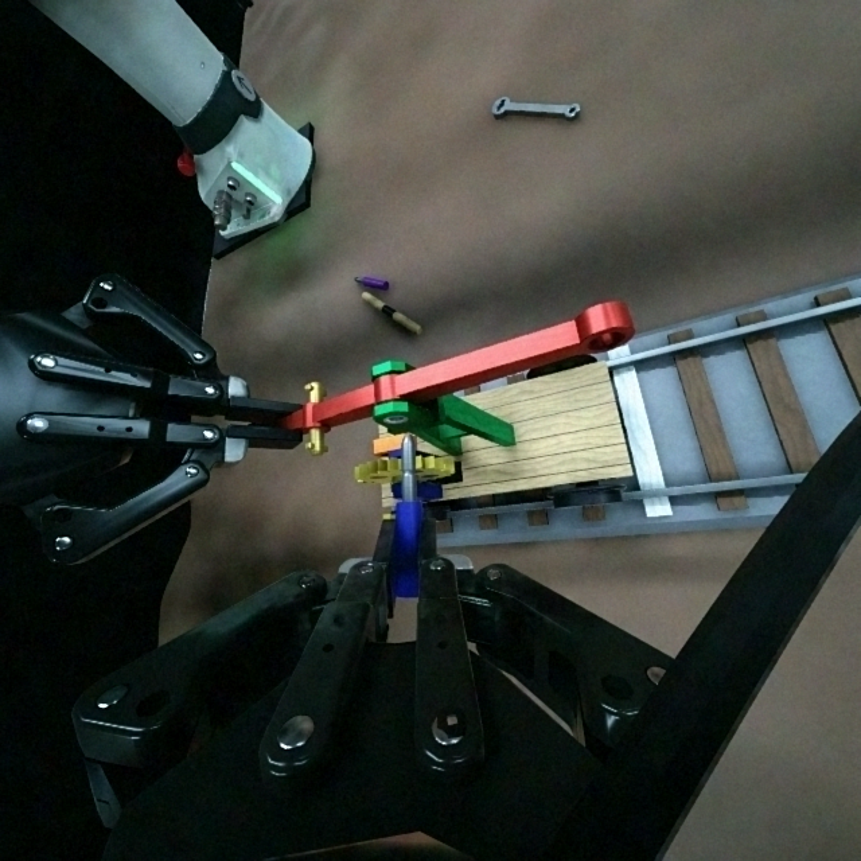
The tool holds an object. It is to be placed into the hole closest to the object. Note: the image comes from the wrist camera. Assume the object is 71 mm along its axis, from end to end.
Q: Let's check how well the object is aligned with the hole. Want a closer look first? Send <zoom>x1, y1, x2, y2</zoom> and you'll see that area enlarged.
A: <zoom>340, 380, 480, 520</zoom>
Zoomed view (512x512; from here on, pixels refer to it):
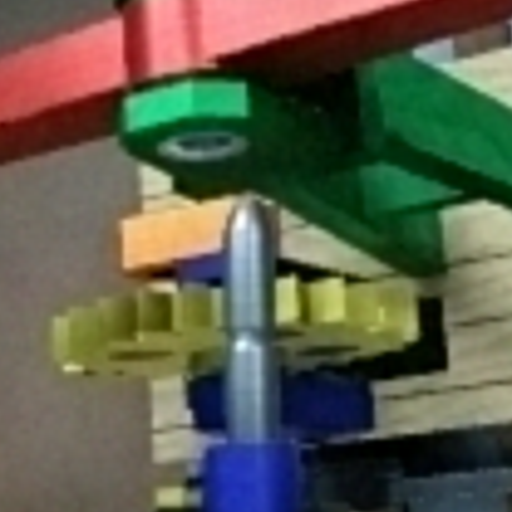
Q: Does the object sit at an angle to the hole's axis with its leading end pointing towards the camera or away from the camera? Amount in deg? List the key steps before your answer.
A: If it were straight, the object would be seen about 75° from end-on
It's seen about 76° from end-on
Its back end leans 76 - 75 = 1° away from the camera, so its leading end points towards the camera
So: towards, 1°
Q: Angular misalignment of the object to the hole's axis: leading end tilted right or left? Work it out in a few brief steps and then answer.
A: Leading end at (248, 207)
30 mm back along its center line: (252, 433)
If it were straight, that would be at (264, 432)
The difference has a component of 12.4 px left
At about 7.88 px/mm, that's 12.4 / 7.88 = 1.6 mm
Its back end leans asin(1.6 / 30) = 3° that way, so its leading end points right
So: right
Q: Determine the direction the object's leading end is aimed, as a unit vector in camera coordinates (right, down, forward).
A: [-0.03, -0.97, 0.25]
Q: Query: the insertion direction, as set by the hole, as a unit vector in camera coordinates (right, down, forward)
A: [-0.09, -0.96, 0.27]
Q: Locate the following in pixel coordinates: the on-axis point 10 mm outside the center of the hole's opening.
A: (207, 218)
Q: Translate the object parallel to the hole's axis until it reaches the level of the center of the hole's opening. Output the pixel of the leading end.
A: (243, 149)
